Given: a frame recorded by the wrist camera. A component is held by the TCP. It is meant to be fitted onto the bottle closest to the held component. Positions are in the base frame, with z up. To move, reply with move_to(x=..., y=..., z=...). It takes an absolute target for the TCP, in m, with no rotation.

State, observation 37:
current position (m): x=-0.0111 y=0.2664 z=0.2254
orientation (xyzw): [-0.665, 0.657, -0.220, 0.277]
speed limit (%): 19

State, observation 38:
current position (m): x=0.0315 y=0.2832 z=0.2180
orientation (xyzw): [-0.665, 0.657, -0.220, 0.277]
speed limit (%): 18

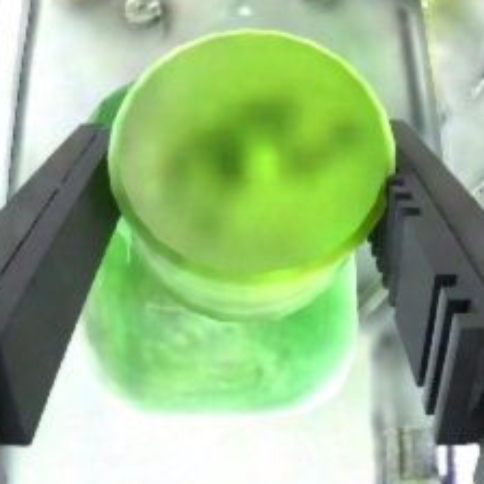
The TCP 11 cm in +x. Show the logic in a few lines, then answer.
Now at x=0.0315 y=0.2832 z=0.2180
Move by x=0.1100 y=0.0000 z=0.0000
x: 0.0315 + 0.1100 = 0.1415
y: 0.2832 + 0.0000 = 0.2832
z: 0.2180 + 0.0000 = 0.2180
So: move_to(x=0.1415, y=0.2832, z=0.2180)
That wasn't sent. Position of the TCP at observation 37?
x=-0.0111 y=0.2664 z=0.2254
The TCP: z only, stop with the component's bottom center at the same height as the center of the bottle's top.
move_to(x=0.0315, y=0.2832, z=0.2141)
